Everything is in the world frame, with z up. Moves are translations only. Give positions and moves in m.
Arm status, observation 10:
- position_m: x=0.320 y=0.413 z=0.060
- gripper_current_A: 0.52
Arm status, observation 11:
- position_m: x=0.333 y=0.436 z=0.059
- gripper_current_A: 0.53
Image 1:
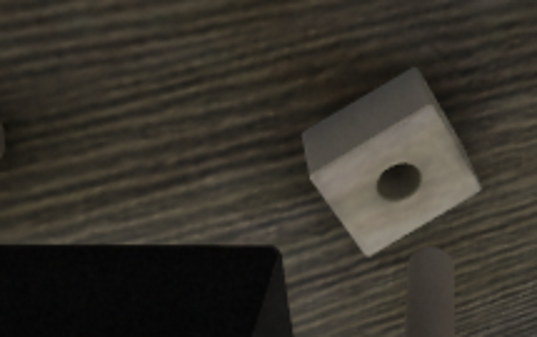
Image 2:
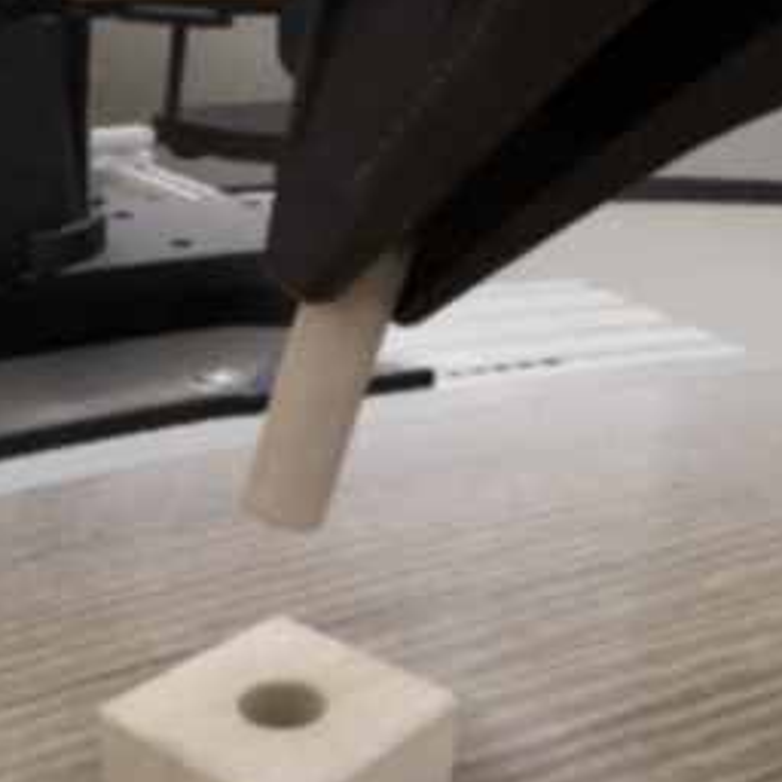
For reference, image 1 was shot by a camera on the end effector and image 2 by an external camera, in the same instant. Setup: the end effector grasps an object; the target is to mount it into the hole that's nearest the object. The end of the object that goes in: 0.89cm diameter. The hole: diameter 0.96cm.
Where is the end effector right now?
x=0.333 y=0.436 z=0.059

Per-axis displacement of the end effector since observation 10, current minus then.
x=0.013 y=0.023 z=-0.001

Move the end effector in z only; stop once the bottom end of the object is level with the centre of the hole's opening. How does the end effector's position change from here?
x=0.000 y=0.000 z=-0.023
